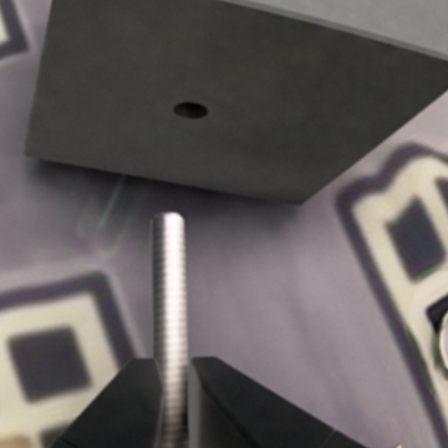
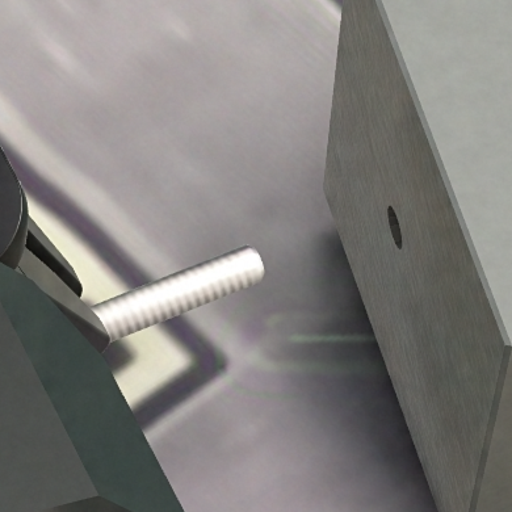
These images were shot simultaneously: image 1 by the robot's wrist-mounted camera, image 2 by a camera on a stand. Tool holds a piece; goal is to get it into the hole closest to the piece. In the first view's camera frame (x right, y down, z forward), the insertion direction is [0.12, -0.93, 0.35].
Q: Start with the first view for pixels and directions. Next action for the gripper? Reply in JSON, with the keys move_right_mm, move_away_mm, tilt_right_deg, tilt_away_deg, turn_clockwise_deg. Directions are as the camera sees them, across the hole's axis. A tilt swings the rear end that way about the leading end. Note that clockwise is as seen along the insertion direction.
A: {"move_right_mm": 2.4, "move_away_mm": -2.7, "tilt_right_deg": -7, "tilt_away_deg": -4, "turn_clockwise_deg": 0}
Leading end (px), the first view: (167, 215)
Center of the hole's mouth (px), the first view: (190, 110)
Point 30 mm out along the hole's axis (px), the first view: (175, 280)
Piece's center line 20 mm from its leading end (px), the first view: (170, 336)
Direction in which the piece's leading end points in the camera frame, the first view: [0.00, -0.95, 0.30]
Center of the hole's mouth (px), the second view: (394, 227)
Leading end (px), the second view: (258, 261)
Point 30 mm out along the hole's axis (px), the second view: (180, 281)
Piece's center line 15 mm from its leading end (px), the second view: (156, 302)
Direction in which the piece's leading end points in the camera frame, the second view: [0.91, -0.37, 0.17]
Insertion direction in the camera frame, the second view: [0.96, -0.24, 0.14]
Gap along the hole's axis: 18.5 mm
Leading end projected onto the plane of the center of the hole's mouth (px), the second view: (389, 228)
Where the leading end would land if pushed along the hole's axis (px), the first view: (176, 116)
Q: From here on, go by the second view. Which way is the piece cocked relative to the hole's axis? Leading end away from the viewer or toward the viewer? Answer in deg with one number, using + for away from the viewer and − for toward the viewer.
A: 2
